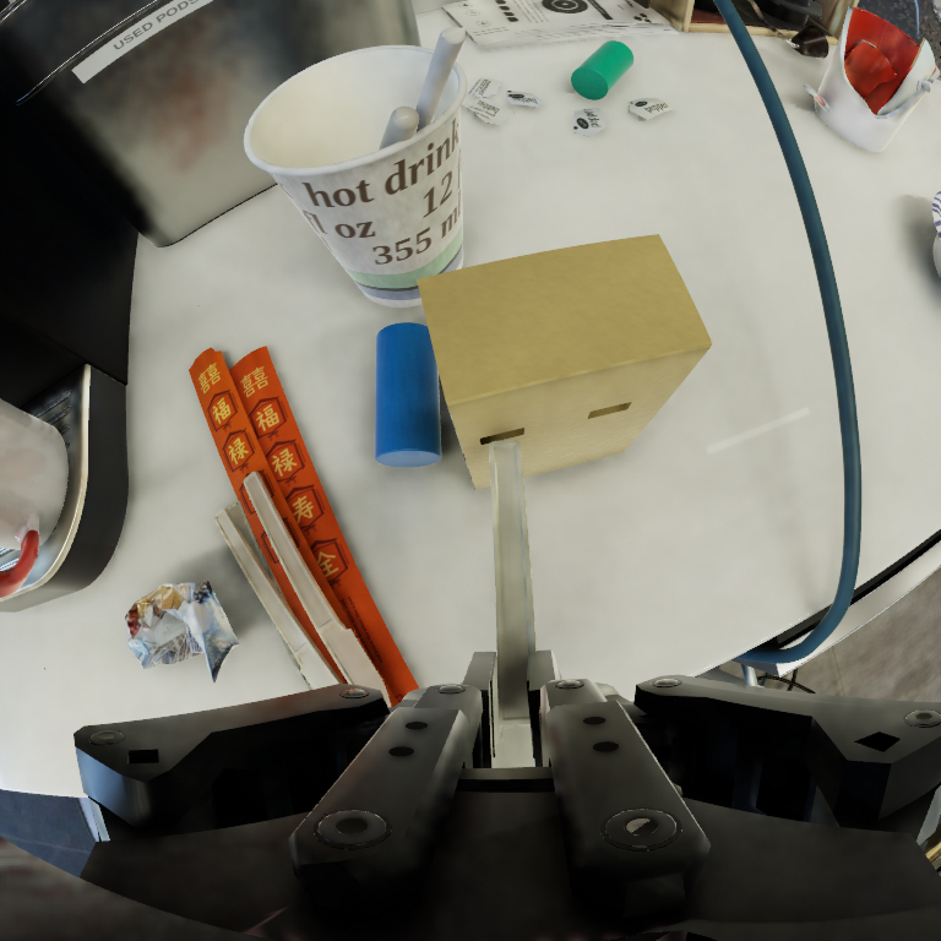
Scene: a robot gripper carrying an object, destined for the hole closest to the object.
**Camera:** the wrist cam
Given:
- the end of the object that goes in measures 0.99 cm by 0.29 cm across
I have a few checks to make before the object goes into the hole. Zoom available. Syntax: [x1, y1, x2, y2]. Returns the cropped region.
[390, 400, 570, 580]
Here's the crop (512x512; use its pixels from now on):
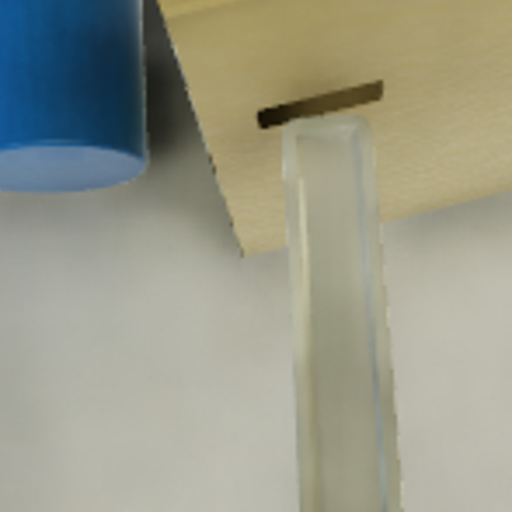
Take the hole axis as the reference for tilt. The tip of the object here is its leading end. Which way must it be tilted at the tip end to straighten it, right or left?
left
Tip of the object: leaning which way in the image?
Right
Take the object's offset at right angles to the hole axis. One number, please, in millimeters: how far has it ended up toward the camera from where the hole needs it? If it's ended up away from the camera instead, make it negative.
+4.8 mm
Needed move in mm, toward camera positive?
-4.8 mm
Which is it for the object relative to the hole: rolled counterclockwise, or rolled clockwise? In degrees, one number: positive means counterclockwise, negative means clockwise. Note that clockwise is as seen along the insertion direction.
1
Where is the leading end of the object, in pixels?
(326, 119)
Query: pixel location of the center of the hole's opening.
(320, 105)
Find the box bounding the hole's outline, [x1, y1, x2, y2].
[255, 79, 384, 130]
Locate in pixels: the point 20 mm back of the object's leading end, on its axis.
(338, 307)
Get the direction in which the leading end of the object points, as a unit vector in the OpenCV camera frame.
[-0.05, -0.97, 0.23]
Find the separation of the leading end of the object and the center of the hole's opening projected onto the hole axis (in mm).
3.1
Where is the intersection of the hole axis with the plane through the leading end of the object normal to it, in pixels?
(327, 132)
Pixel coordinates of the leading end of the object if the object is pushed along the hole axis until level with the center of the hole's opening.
(318, 92)
